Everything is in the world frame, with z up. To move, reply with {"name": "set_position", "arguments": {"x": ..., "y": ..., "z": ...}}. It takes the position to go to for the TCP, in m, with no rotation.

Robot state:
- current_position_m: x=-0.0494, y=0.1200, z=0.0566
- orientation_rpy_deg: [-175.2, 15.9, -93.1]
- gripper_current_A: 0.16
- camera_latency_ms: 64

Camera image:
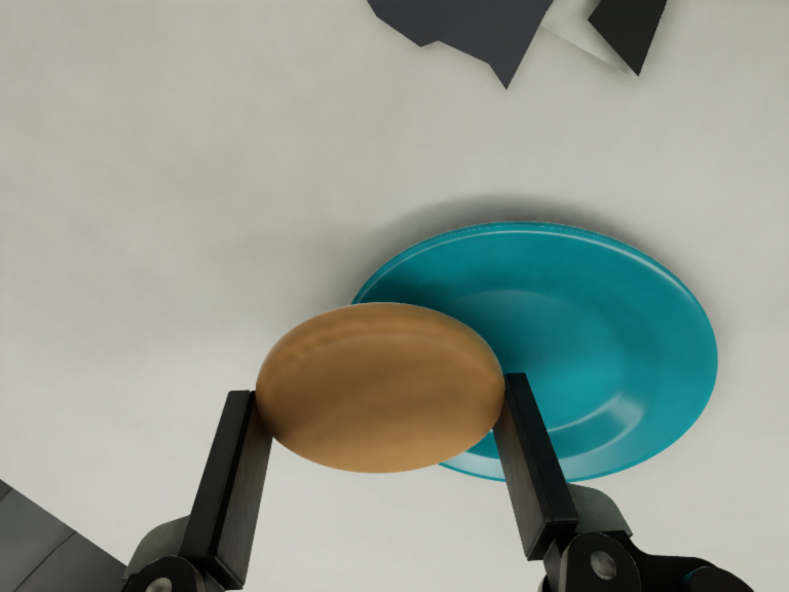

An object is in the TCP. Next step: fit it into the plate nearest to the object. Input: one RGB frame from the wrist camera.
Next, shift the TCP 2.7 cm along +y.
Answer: {"name": "set_position", "arguments": {"x": -0.0494, "y": 0.1470, "z": 0.0566}}

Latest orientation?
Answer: [-175.2, 15.9, -93.1]

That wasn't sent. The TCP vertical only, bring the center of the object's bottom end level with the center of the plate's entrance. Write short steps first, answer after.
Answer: Now at x=-0.0494, y=0.1200, z=0.0566
Move by x=0.0000, y=0.0000, z=-0.0098
x: -0.0494 + 0.0000 = -0.0494
y: 0.1200 + 0.0000 = 0.1200
z: 0.0566 - 0.0098 = 0.0468
Answer: {"name": "set_position", "arguments": {"x": -0.0494, "y": 0.1200, "z": 0.0468}}
